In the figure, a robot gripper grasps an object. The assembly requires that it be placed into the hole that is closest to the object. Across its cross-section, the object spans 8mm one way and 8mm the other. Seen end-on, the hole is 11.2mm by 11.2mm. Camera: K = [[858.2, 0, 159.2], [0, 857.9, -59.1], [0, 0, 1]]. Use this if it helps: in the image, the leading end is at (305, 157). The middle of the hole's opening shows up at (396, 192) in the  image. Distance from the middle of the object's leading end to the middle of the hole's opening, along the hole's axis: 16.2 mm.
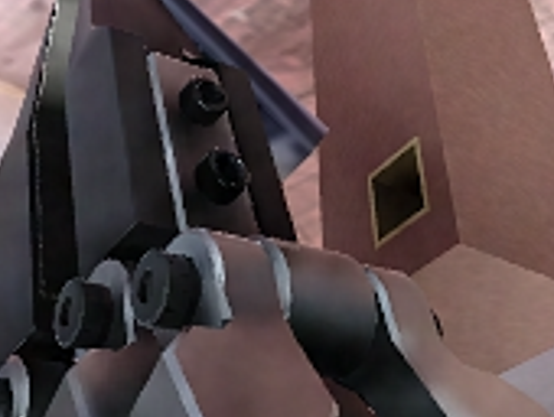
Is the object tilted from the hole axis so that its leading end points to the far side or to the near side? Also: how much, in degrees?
Near side, 22°
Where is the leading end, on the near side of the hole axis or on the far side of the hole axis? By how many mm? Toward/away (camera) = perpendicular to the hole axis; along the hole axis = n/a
0 mm
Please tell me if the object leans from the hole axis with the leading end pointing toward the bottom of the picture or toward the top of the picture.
Down
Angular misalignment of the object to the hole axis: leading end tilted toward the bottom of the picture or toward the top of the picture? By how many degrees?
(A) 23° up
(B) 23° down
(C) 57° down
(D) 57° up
B
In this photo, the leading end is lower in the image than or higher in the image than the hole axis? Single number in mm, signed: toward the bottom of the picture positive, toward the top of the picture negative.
0
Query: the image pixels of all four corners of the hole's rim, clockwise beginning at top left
(371, 178), (414, 143), (424, 207), (378, 241)
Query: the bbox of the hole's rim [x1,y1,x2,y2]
[371, 143, 424, 241]
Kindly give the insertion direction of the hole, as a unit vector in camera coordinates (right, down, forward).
[0.89, 0.39, 0.22]
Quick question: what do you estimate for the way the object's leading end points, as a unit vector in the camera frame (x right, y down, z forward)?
[0.72, 0.67, -0.21]
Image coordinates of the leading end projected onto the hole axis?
(305, 156)
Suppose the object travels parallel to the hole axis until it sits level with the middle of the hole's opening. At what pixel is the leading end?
(395, 193)
